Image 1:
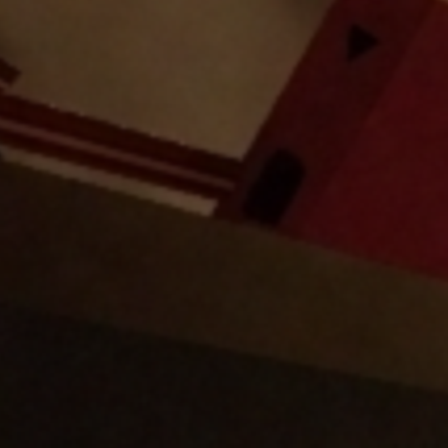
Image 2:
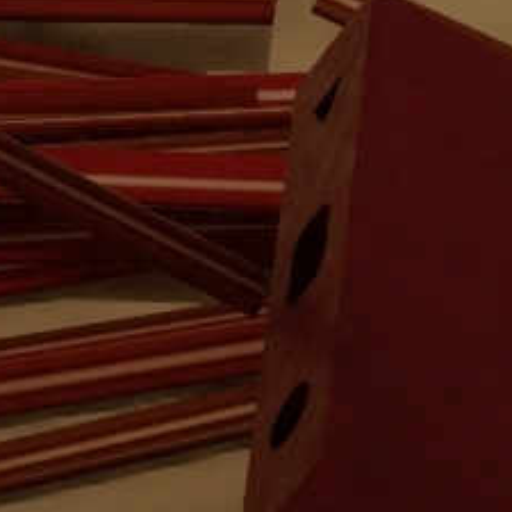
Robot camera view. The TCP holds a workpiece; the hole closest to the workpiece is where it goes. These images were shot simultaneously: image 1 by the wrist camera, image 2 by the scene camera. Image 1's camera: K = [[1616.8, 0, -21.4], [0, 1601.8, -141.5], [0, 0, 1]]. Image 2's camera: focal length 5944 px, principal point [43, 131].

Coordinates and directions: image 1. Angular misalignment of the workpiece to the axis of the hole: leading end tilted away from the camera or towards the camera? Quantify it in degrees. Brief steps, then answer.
If it were straight, the workpiece would be seen about 41° from end-on
It's seen about 41° from end-on
Its rear end leans 41 - 41 = 0°
Answer: 0°
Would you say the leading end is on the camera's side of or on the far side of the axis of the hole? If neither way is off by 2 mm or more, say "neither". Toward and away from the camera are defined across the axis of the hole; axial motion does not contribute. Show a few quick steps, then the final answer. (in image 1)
Image 1: leading end at [232, 181], hole at [273, 190]
Image 2: leading end at [259, 294], hole at [308, 254]
Let g be the gap along the axis, d the offset away from image 1's camera, and s the offset downward in image 1
s ≈ 0.4 mm
In image 1 it looks 5.2 mm out along the axis: 0.63 g + 0.77 d = 5.2
In image 2 it looks 2.2 mm out along the axis: 0.96 g + 0.08 d - 0.26 s = 2.2
Solving: g = 2.0 mm, d = 5.1 mm
Answer: far side
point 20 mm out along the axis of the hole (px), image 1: [167, 159]
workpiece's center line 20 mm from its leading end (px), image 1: [125, 152]
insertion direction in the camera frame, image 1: [0.74, 0.31, 0.60]
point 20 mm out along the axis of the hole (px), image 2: [108, 149]
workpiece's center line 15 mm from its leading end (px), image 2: [109, 216]
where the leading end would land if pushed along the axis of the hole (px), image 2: [278, 304]
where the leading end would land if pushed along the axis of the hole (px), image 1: [242, 184]
